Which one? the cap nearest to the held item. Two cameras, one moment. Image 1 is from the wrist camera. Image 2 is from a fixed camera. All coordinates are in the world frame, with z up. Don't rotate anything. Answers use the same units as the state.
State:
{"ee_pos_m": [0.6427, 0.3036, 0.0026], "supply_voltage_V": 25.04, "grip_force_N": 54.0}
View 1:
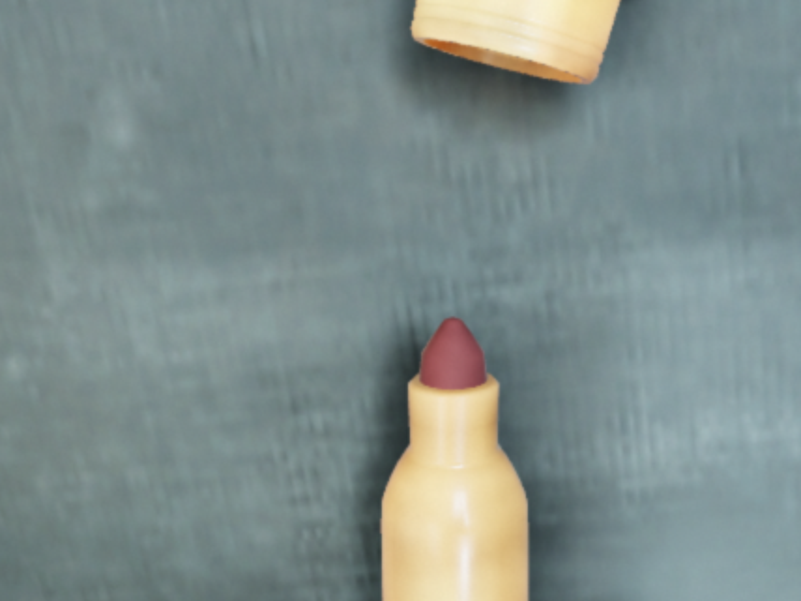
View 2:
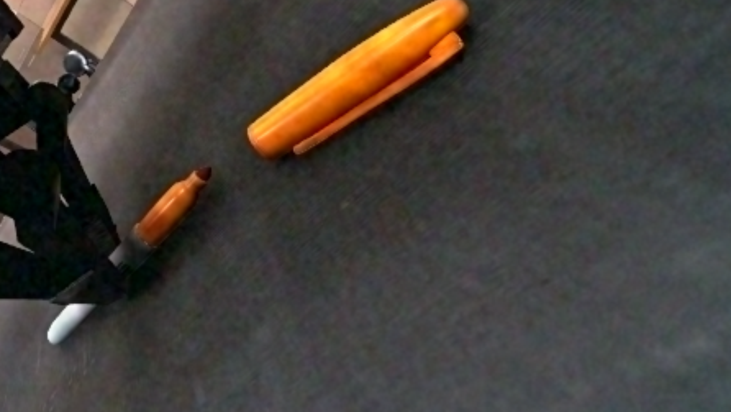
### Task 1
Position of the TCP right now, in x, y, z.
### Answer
[0.6427, 0.3036, 0.0026]
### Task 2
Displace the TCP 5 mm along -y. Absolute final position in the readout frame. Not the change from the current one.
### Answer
[0.6427, 0.2986, 0.0026]
